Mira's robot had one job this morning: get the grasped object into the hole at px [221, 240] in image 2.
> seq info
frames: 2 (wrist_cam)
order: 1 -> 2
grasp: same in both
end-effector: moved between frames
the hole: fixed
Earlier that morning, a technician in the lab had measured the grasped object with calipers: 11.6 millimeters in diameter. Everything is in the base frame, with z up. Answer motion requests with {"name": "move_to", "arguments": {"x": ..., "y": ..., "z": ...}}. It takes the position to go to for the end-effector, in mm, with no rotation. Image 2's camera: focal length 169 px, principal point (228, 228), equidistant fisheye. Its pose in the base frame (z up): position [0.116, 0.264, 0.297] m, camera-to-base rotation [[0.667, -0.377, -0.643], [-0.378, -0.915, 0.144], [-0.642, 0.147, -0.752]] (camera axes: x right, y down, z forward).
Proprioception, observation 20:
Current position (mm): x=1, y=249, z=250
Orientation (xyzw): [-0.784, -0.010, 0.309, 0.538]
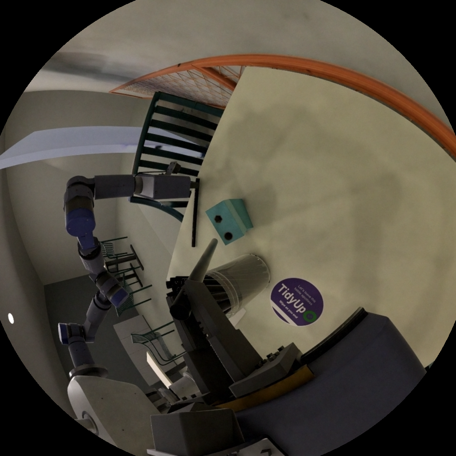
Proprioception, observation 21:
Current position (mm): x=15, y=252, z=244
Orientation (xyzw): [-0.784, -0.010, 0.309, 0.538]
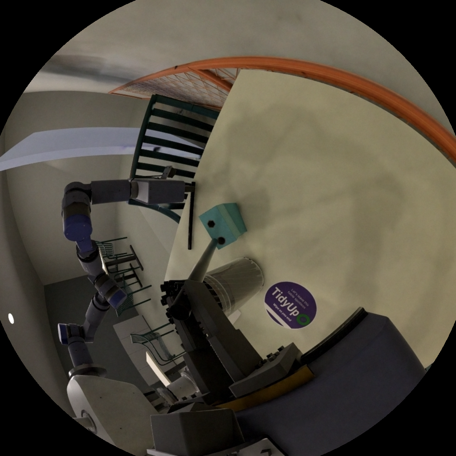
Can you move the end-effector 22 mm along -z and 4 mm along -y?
{"name": "move_to", "arguments": {"x": 15, "y": 248, "z": 222}}

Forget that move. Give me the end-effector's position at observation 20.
x=1, y=249, z=250

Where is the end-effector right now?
x=15, y=252, z=244
